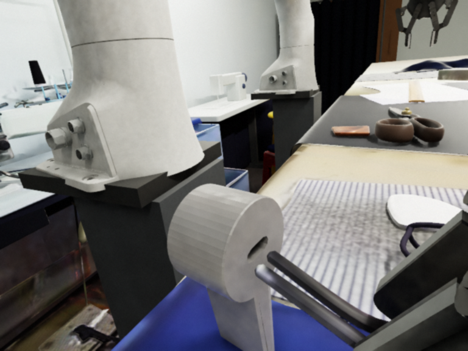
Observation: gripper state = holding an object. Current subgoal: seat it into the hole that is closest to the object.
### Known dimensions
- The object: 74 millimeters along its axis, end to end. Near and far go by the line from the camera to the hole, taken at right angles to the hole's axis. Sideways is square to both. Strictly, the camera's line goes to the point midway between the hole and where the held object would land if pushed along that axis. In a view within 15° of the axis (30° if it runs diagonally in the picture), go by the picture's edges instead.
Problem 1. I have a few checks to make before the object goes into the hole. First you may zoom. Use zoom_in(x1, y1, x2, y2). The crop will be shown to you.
zoom_in(220, 161, 410, 351)
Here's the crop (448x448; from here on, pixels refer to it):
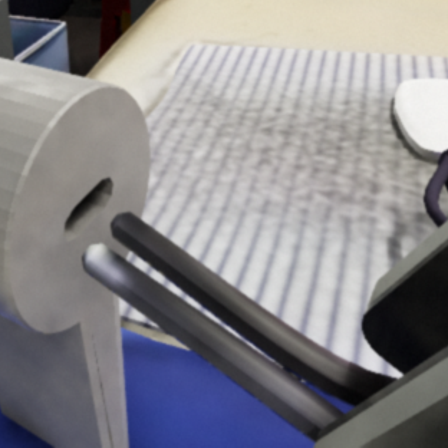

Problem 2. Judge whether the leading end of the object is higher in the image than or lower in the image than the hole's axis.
lower

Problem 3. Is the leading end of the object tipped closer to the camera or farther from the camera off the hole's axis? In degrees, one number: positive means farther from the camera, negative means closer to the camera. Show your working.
If it were straight, the object would be seen about 63° from end-on
It's seen about 77° from end-on
Its tail end leans 77 - 63 = 14° farther from the camera, so its leading end points closer to the camera
Answer: -14

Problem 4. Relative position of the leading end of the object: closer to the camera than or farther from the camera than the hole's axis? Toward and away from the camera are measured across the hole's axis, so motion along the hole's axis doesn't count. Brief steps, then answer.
Leading end at [100, 234], hole at [89, 208]
Gap along the axis ≈ 4.7 mm
Pushed straight in, it lands at [72, 223]
Its miss has a component of 10.9 px closer to the camera
Scale that way ≈ 3.4 px/mm
Offset = 10.9 / 3.4 = 3.2 mm
Answer: closer

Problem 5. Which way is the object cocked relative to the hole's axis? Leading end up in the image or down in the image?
up

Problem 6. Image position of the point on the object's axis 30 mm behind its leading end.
[303, 386]

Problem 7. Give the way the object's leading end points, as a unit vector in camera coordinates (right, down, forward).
[-0.76, -0.47, 0.45]

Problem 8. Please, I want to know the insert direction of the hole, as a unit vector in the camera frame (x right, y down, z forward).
[-0.78, -0.15, 0.60]

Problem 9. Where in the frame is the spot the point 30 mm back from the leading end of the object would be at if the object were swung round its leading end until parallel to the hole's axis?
[326, 323]

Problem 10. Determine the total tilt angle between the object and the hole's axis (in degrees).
20°
